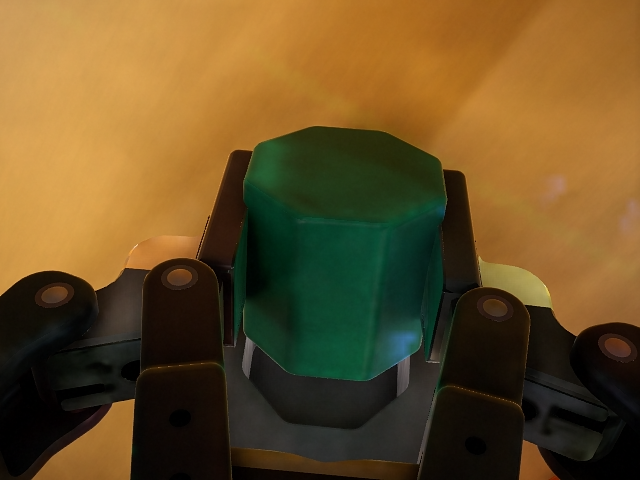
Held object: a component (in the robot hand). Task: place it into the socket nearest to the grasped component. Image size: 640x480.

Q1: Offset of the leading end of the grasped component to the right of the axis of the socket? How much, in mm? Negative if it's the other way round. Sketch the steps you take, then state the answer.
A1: Leading end at x=333, y=319, socket at x=327, y=346
Gap along the axis ≈ 14.0 mm
Pushed straight in, it lands at x=329, y=346
Its miss has a component of 1.5 px to the right
Scale that way ≈ 4.26 px/mm
Offset = 1.5 / 4.26 = 0.4 mm
=> +0.4

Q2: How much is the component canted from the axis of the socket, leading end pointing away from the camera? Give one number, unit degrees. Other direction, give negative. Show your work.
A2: If it were straight, the component would be seen about 27° from end-on
It's seen about 50° from end-on
Its rear end leans 50 - 27 = 23° further from the camera, so its leading end points nearer to the camera
=> -23

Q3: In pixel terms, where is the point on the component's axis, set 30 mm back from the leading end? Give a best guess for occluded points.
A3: x=343, y=202
